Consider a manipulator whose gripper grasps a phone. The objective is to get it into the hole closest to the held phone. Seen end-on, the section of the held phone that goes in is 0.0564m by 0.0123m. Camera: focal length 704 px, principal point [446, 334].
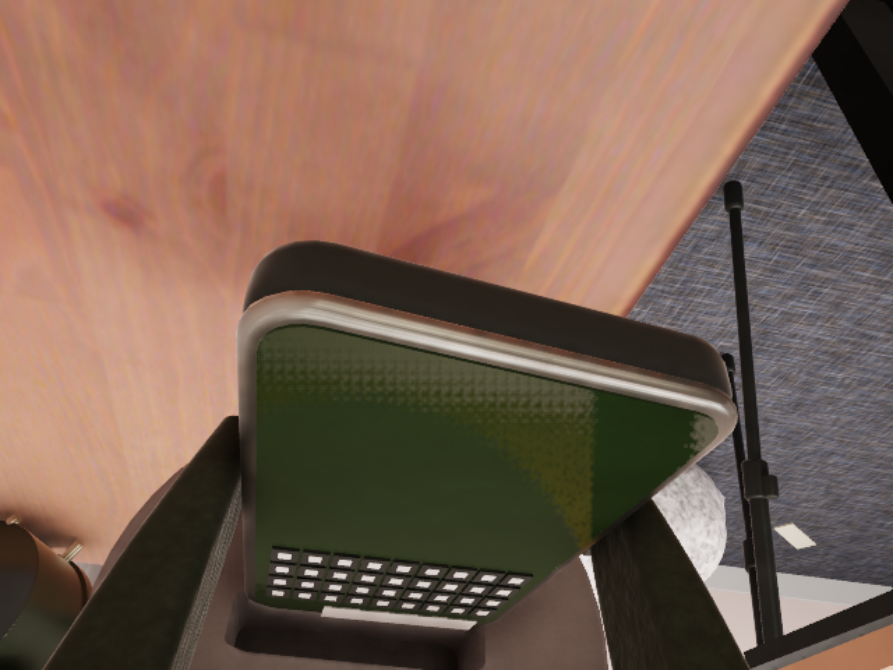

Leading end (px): [375, 596]
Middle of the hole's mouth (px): [360, 630]
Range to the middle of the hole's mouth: 17.2 cm
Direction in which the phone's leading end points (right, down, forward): [-0.22, 0.59, 0.78]
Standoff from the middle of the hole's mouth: 5 mm
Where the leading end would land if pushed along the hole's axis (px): [372, 603]

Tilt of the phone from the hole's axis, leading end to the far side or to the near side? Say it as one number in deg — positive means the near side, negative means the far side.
-1

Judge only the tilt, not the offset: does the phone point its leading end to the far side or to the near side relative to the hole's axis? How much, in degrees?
Far side, 1°

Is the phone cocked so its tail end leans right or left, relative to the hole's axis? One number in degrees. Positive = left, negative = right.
-1

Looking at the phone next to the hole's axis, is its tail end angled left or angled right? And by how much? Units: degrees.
Right, 1°

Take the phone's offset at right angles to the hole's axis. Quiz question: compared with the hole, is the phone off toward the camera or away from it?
Away from it

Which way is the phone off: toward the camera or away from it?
Away from the camera, 7 mm.
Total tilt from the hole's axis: 1°
